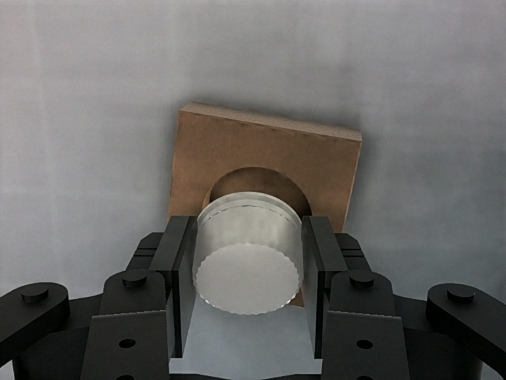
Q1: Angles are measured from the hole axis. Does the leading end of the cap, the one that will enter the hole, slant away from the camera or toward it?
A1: toward
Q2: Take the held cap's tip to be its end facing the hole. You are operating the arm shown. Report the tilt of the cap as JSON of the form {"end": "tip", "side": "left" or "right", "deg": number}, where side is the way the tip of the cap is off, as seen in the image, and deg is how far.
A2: {"end": "tip", "side": "left", "deg": 13}
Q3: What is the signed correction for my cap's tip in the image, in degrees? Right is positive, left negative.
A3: 13°
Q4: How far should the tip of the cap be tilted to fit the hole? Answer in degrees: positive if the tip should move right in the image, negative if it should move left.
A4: +13°
